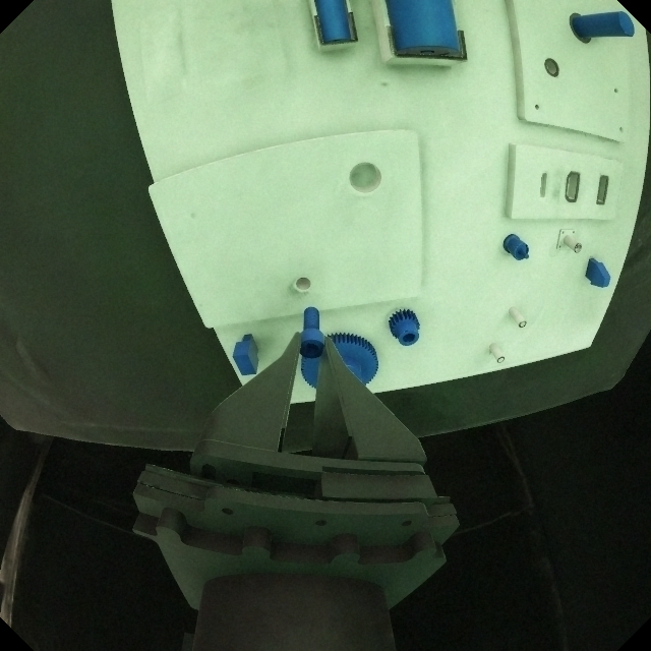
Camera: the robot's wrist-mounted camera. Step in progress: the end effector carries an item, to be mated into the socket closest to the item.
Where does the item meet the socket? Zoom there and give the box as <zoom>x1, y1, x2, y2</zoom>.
<zoom>240, 260, 350, 370</zoom>
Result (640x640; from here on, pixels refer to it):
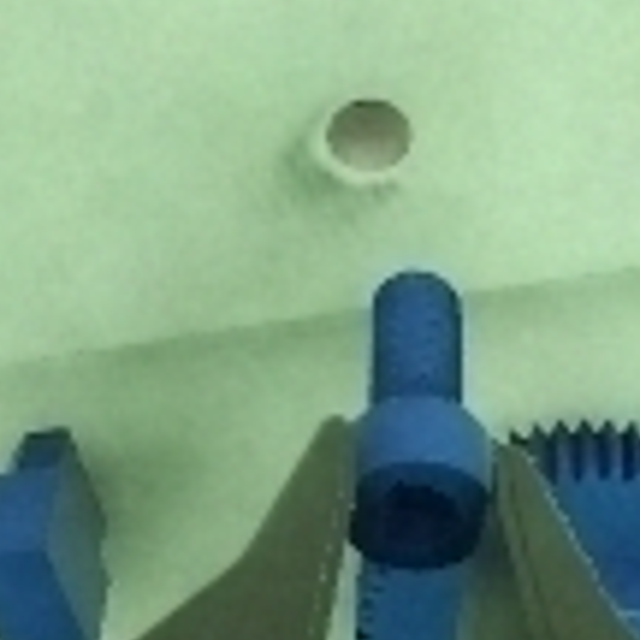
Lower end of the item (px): (416, 305)
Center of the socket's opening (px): (369, 136)
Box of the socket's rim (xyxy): [327, 100, 411, 172]
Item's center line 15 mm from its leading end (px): (416, 411)
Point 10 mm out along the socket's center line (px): (366, 187)
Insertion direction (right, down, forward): [-0.03, -0.63, 0.78]
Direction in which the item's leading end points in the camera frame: [-0.04, -0.63, 0.77]
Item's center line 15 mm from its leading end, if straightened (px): (416, 410)
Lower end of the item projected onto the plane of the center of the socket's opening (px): (417, 135)
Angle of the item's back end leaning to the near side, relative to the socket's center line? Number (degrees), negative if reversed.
-1
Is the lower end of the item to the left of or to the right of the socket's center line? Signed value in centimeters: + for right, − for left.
0.51
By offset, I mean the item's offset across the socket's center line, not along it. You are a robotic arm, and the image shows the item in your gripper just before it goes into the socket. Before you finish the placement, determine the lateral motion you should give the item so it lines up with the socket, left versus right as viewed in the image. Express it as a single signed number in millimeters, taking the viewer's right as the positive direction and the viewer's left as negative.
-5.1 mm
